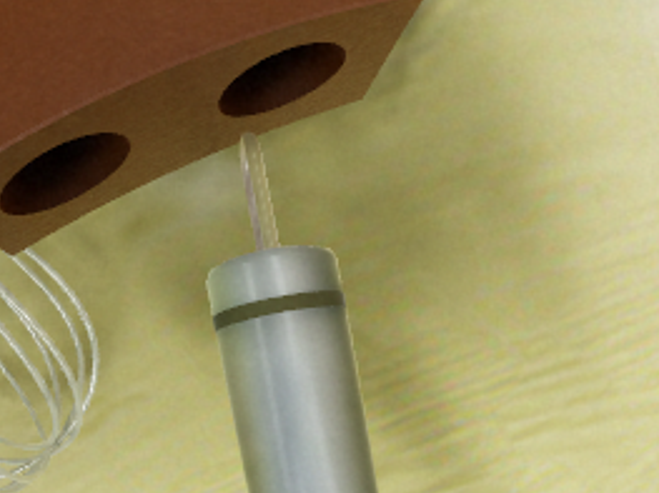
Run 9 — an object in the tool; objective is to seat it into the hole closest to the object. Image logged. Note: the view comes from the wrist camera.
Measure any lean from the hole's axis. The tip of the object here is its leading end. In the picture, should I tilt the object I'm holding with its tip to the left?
Yes
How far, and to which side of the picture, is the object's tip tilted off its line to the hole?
15° to the right
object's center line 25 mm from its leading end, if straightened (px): (318, 276)
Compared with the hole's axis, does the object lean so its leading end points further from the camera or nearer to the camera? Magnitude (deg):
5° further
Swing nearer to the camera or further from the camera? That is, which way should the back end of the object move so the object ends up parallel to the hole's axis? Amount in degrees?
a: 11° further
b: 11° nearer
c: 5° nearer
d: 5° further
d
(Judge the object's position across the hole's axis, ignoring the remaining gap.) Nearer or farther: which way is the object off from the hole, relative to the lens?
Farther
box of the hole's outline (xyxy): [218, 42, 346, 116]
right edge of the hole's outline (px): (346, 53)
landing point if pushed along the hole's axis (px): (232, 110)
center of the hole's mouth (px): (282, 80)
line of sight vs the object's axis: 67°
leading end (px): (245, 135)
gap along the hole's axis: 4.9 mm
